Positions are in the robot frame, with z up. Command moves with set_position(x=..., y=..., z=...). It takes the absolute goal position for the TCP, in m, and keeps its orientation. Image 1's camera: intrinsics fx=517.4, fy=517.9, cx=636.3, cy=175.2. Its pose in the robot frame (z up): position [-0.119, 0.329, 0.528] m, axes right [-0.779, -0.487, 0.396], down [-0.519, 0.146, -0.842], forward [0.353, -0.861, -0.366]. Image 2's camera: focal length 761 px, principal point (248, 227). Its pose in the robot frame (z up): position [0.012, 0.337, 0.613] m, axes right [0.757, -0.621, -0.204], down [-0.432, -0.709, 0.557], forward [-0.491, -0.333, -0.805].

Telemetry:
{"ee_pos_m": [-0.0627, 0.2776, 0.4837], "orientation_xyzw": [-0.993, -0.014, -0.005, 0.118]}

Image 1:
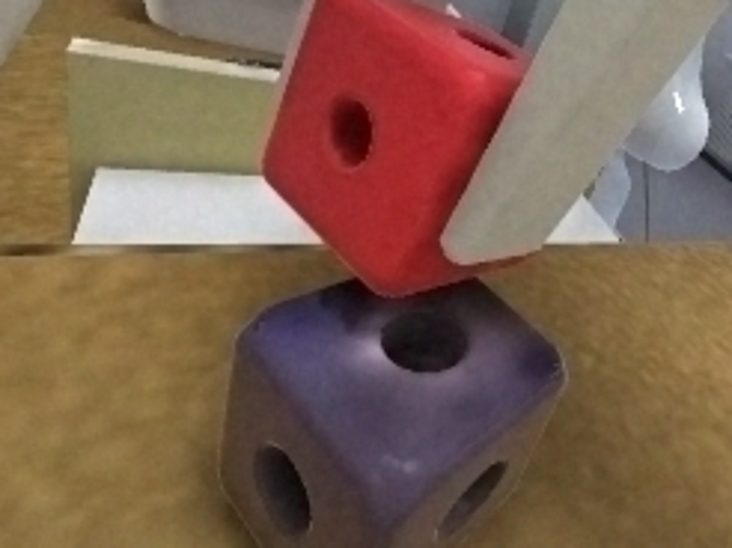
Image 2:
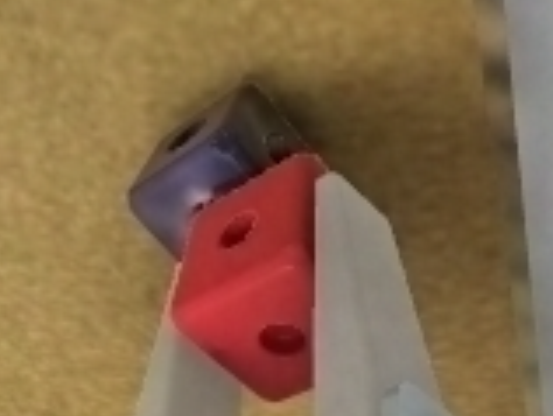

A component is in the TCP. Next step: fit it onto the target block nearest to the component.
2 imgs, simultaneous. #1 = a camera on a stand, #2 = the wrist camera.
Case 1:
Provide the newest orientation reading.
[-0.993, -0.014, -0.005, 0.118]
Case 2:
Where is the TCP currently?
[-0.0627, 0.2776, 0.4837]
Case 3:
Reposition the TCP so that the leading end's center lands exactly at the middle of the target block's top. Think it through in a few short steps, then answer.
Now at [-0.0627, 0.2776, 0.4837]
Move by [-0.0186, 0.0086, -0.0047]
x: -0.0627 - 0.0186 = -0.0813
y: 0.2776 + 0.0086 = 0.2862
z: 0.4837 - 0.0047 = 0.4790
Final answer: set_position(x=-0.0813, y=0.2862, z=0.4790)
